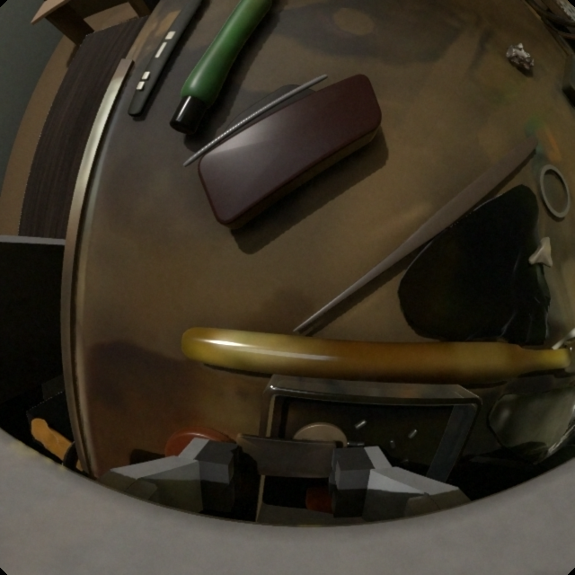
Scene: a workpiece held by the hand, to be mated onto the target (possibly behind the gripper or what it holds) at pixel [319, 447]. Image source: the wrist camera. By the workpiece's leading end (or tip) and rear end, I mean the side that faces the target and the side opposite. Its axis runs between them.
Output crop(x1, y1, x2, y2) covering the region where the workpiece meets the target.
crop(180, 370, 380, 570)
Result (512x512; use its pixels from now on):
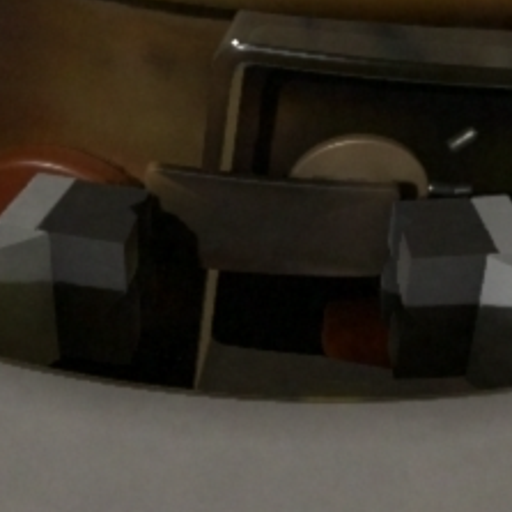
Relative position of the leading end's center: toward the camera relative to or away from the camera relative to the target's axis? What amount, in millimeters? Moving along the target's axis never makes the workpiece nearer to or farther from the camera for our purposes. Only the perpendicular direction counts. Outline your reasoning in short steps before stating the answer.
Leading end at (271, 219), target at (357, 197)
Gap along the axis ≈ 9.6 mm
Pushed straight on, it lands at (275, 177)
Its miss has a component of 20.9 px toward the camera
Scale that way ≈ 5.54 px/mm
Offset = 20.9 / 5.54 = 3.8 mm
Final answer: Toward, 3.8 mm
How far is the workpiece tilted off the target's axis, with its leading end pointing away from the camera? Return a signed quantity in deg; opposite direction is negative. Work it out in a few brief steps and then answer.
If it were straight, the workpiece would be seen about 40° from end-on
It's seen about 39° from end-on
Its rear end leans 40 - 39 = 1° toward the camera, so its leading end points away from the camera
Final answer: 1
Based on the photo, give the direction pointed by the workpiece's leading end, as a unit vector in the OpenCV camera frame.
[0.03, -0.07, 1.00]
